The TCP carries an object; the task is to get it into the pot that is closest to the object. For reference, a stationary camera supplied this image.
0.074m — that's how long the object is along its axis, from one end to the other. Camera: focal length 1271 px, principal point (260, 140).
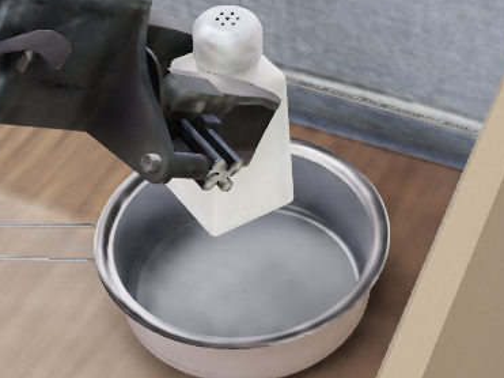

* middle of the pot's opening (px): (241, 230)
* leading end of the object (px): (228, 192)
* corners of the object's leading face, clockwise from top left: (161, 182), (242, 148), (295, 202), (213, 240)
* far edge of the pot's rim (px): (232, 139)
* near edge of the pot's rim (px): (252, 338)
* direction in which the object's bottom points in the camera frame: [-0.01, 0.76, 0.65]
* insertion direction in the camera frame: [0.05, 0.74, 0.67]
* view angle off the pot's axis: 44°
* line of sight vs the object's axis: 47°
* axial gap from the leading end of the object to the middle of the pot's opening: 3.7 mm
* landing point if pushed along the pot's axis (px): (229, 200)
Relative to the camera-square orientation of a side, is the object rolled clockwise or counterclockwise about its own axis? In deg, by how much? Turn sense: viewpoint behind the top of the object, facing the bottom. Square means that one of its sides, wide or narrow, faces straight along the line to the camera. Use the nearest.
counterclockwise, 32°
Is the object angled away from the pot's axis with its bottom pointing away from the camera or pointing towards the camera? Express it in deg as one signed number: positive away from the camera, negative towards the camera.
-1
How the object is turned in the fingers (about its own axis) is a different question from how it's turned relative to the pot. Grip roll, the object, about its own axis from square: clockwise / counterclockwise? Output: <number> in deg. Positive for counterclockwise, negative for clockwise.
0
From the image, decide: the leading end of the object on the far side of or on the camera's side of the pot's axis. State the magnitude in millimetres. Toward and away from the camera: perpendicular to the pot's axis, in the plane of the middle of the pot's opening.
far side, 15.5 mm
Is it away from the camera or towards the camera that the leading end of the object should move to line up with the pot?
towards
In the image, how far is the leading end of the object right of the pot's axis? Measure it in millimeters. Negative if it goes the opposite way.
-3.2
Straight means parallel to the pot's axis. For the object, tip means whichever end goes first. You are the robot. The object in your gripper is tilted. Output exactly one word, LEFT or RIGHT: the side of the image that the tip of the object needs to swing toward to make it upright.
RIGHT
